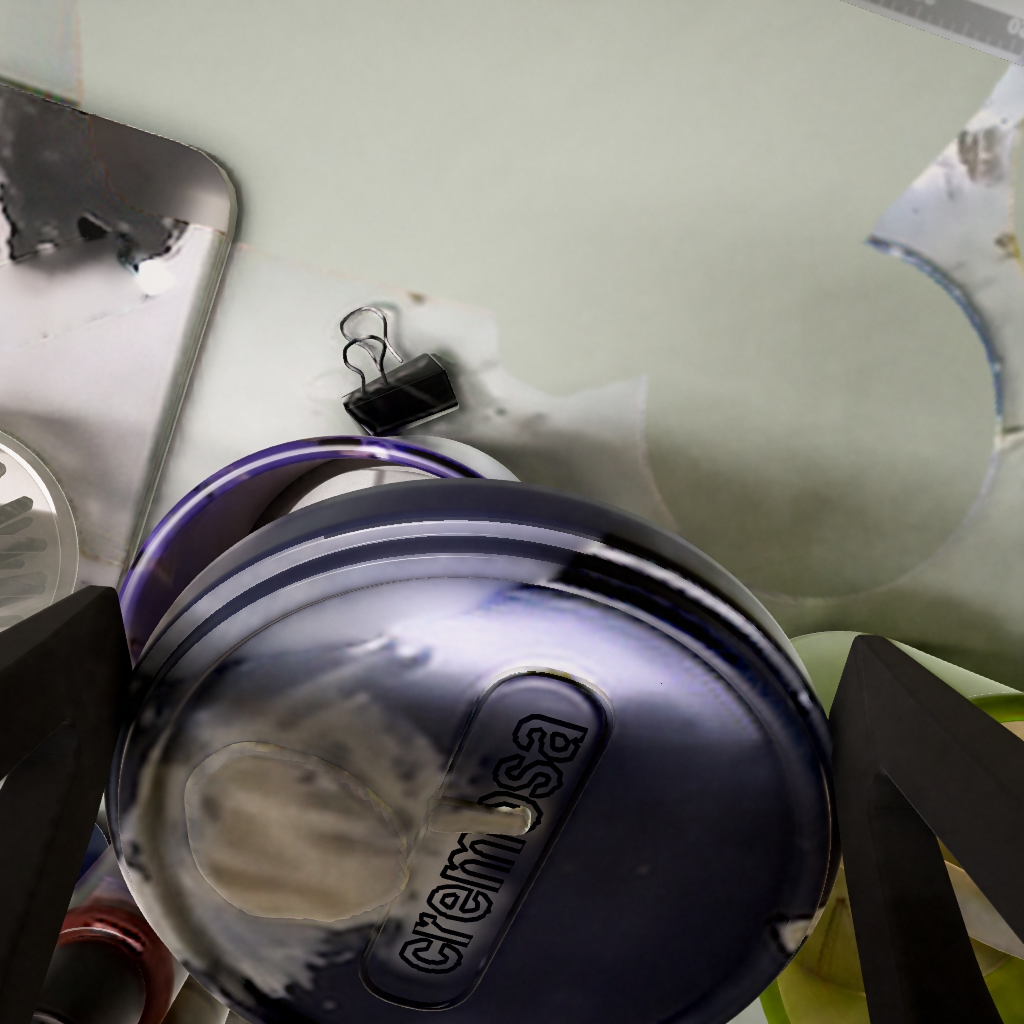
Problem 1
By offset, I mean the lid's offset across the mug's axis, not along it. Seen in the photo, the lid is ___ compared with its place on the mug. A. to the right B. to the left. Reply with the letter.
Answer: A

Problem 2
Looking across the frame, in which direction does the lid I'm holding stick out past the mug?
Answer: To the right.

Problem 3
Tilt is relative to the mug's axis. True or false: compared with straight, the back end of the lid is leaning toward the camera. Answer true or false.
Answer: false
